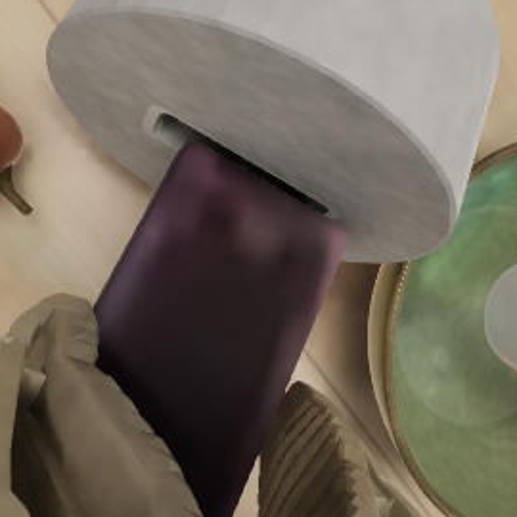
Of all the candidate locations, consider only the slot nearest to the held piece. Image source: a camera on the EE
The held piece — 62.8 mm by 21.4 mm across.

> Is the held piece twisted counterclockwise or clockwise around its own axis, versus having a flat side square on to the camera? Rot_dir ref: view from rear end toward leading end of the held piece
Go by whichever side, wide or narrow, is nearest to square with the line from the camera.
Clockwise

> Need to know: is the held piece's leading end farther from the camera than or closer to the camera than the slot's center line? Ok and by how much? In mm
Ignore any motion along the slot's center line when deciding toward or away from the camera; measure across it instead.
0.0 mm

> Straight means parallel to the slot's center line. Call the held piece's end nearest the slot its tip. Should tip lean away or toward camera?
away

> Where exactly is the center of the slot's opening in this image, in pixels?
[239, 171]

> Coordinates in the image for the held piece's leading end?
[266, 189]

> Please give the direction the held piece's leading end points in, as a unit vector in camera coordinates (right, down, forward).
[0.42, -0.87, 0.24]

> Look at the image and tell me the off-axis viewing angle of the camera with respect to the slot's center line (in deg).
67

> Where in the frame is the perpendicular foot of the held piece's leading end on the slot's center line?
[237, 176]

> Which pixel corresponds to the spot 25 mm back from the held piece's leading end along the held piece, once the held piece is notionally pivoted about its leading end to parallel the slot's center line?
[236, 256]

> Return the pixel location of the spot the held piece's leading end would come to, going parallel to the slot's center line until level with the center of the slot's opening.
[268, 184]
